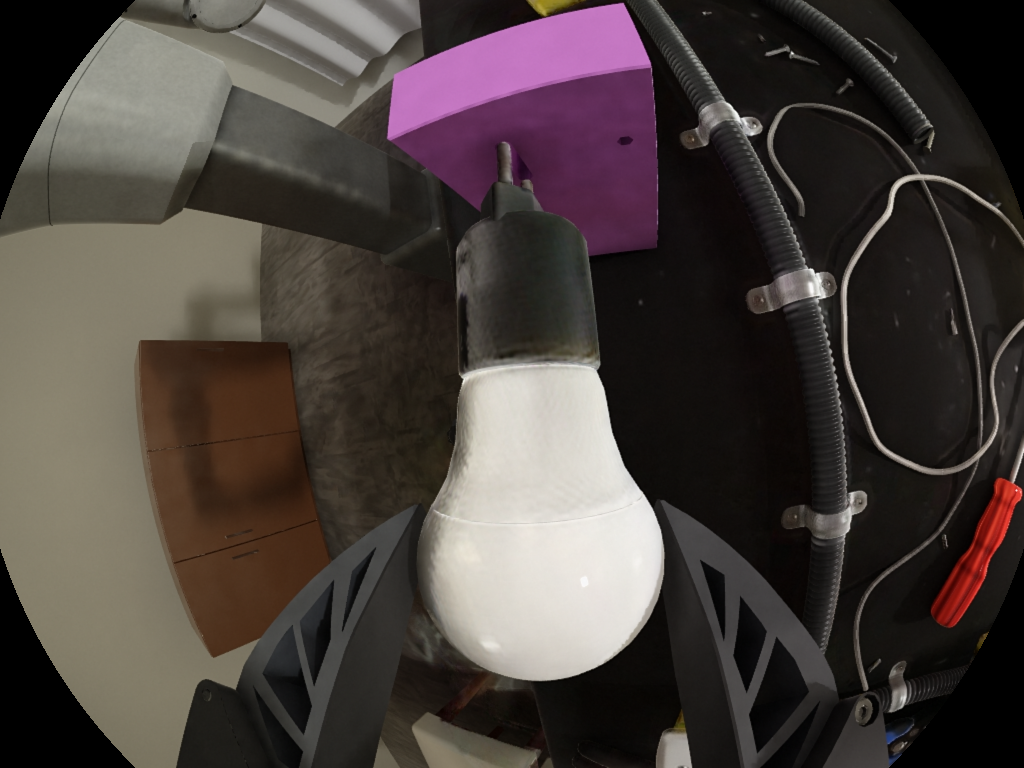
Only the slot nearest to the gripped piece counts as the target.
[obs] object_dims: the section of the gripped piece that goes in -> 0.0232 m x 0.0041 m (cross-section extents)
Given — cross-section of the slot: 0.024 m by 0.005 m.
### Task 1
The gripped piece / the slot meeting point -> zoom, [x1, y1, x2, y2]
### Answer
[230, 0, 710, 480]
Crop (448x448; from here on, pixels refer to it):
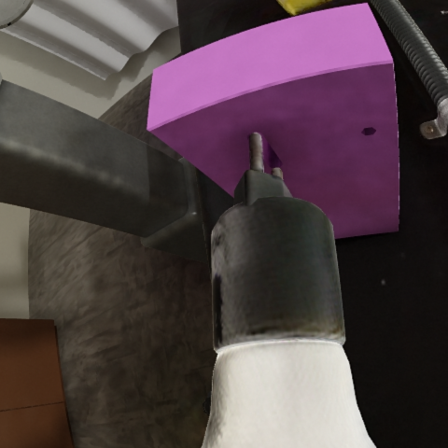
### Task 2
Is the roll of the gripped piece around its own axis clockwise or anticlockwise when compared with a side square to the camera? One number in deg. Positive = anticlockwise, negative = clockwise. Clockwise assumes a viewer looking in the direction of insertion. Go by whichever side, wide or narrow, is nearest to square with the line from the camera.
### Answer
18
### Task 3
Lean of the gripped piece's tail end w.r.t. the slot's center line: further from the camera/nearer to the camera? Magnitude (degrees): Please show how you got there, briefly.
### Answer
If it were straight, the gripped piece would be seen about 57° from end-on
It's seen about 49° from end-on
Its tail end leans 57 - 49 = 8° nearer to the camera, so its leading end points further from the camera
Answer: 8° nearer
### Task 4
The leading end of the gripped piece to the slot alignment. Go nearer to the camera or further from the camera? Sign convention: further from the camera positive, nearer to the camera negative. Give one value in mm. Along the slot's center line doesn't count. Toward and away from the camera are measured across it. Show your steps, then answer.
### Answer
Leading end at (266, 153), slot at (266, 151)
Gap along the axis ≈ 2.7 mm
Pushed straight in, it lands at (265, 147)
Its miss has a component of 4.5 px nearer to the camera
Scale that way ≈ 1.64 px/mm
Offset = 4.5 / 1.64 = 2.7 mm
Answer: 2.7
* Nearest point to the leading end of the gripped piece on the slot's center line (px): (266, 158)
